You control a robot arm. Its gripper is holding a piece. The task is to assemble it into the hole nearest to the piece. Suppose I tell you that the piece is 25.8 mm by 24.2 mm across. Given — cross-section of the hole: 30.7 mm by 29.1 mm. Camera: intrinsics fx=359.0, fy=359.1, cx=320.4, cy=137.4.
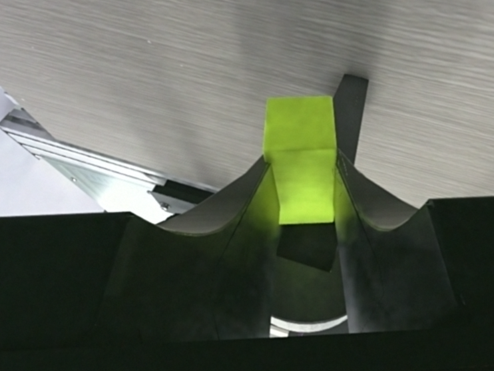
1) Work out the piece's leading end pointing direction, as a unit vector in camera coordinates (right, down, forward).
[0.01, 0.66, 0.75]
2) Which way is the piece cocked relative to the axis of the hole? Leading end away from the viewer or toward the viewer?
toward
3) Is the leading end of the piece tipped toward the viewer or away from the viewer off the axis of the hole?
toward
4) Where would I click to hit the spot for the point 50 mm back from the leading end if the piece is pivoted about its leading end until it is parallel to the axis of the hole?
[308, 139]
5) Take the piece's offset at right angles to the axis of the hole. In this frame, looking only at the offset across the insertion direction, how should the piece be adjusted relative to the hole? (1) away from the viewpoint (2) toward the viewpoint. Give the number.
2
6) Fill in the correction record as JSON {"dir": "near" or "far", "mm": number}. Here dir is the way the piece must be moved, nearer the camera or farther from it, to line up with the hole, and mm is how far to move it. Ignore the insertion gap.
{"dir": "near", "mm": 12.9}
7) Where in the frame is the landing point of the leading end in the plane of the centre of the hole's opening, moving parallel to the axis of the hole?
[305, 200]
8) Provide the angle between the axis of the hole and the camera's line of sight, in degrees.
18°
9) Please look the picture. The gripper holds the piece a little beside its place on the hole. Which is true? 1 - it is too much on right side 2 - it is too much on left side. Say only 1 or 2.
2
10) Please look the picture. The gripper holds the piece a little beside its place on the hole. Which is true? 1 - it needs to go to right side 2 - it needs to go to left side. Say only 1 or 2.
1
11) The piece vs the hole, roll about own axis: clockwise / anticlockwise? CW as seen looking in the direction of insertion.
anticlockwise
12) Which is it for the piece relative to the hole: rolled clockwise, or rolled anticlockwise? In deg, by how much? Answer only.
anticlockwise, 18°
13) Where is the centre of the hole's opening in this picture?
[308, 228]
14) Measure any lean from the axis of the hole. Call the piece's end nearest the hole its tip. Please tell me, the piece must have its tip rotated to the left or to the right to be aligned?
To the left.
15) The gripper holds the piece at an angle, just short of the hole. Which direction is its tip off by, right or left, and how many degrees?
Right, 4 degrees
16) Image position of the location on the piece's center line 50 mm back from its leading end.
[299, 122]
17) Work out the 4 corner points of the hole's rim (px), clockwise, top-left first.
[288, 188], [349, 206], [331, 273], [265, 252]
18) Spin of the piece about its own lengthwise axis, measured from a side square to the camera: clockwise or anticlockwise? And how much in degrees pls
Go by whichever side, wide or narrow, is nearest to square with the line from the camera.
clockwise, 3°
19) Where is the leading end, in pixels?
[305, 198]
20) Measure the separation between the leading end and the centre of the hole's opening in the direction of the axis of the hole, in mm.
2.7 mm
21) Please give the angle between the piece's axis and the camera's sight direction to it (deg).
32°
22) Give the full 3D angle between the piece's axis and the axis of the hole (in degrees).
10°
